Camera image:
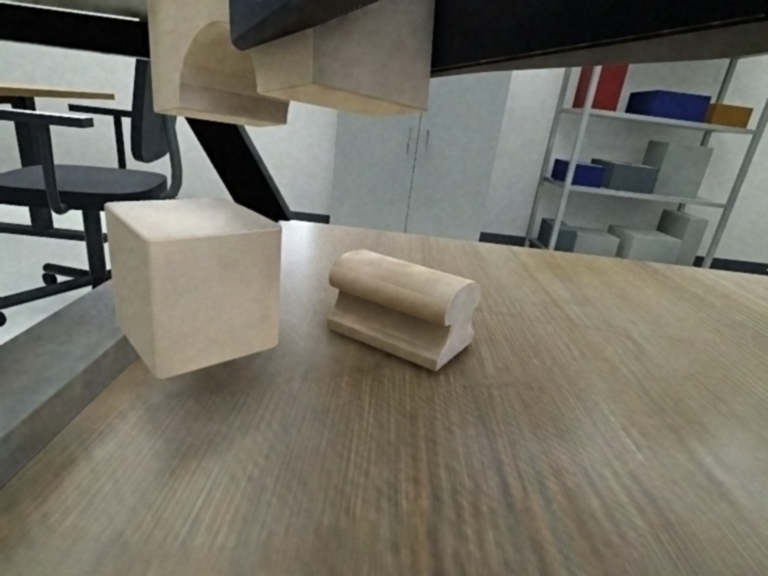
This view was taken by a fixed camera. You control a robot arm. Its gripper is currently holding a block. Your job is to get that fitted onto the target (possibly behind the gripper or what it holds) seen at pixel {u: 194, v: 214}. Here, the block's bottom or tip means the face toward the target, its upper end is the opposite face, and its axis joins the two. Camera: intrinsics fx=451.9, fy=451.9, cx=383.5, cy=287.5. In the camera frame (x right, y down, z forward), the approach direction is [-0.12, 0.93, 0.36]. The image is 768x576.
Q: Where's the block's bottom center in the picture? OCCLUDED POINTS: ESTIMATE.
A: (276, 112)
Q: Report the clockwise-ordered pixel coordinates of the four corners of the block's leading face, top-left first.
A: (153, 112), (311, 84), (428, 112), (258, 127)
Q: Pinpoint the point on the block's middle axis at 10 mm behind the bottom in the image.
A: (276, 63)
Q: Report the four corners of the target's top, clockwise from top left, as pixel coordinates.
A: (99, 201), (225, 196), (289, 226), (146, 239)
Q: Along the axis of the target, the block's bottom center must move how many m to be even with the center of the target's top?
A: 0.0223 m
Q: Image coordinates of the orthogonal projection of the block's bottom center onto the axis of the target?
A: (190, 103)
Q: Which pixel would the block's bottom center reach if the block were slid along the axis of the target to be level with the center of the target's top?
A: (274, 212)
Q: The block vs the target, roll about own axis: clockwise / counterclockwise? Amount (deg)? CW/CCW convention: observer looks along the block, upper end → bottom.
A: 3.2° counterclockwise
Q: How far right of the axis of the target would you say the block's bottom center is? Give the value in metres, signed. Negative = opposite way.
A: 0.0172
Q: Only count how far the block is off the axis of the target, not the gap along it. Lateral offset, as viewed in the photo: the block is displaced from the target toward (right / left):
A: Right
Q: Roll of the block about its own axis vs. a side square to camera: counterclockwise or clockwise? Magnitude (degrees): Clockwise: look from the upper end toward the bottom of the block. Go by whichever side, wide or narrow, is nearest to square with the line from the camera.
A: 33.7° counterclockwise
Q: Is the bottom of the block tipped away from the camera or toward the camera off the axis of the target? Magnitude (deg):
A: 9.3° toward
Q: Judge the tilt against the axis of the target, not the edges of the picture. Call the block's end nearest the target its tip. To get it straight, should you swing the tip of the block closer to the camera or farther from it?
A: farther
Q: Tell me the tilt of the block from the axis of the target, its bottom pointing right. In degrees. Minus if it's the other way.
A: 1.2
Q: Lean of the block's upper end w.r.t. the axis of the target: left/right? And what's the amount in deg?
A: 1.2° left
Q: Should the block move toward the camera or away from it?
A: toward
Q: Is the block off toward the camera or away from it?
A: away
